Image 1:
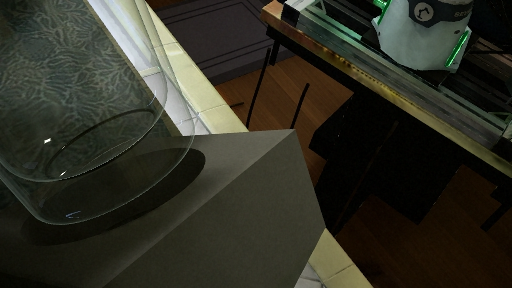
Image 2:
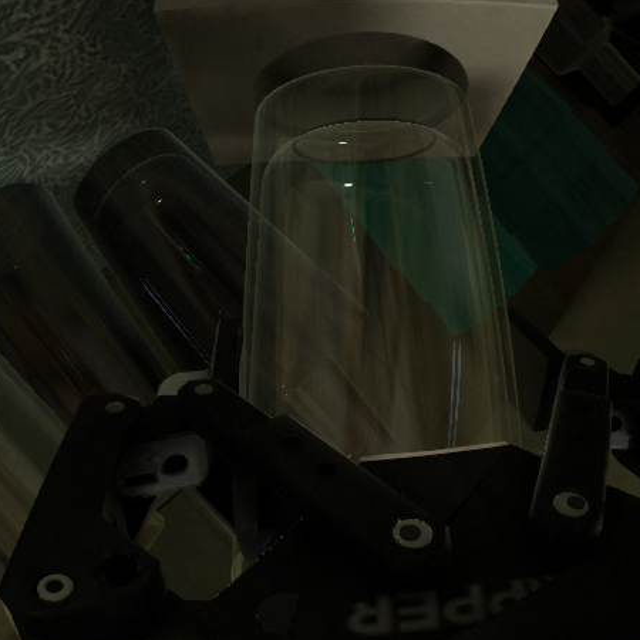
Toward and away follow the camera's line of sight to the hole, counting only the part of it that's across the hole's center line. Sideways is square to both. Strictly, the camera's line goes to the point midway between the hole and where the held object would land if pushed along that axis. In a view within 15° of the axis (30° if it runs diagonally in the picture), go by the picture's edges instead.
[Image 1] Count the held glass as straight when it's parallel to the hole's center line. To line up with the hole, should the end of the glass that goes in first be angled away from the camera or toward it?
toward
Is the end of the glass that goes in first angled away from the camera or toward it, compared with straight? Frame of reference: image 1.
away
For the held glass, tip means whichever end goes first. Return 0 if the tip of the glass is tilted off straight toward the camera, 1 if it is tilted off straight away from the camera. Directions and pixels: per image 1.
1
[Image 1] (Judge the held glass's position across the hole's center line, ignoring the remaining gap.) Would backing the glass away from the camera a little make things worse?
Yes
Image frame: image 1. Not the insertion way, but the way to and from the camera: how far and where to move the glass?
3 mm closer to the camera
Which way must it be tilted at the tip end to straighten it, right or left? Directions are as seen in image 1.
left
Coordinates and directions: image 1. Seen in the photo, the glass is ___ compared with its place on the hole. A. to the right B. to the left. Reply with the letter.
A
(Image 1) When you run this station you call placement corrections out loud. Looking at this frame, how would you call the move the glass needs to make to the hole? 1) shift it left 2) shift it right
1
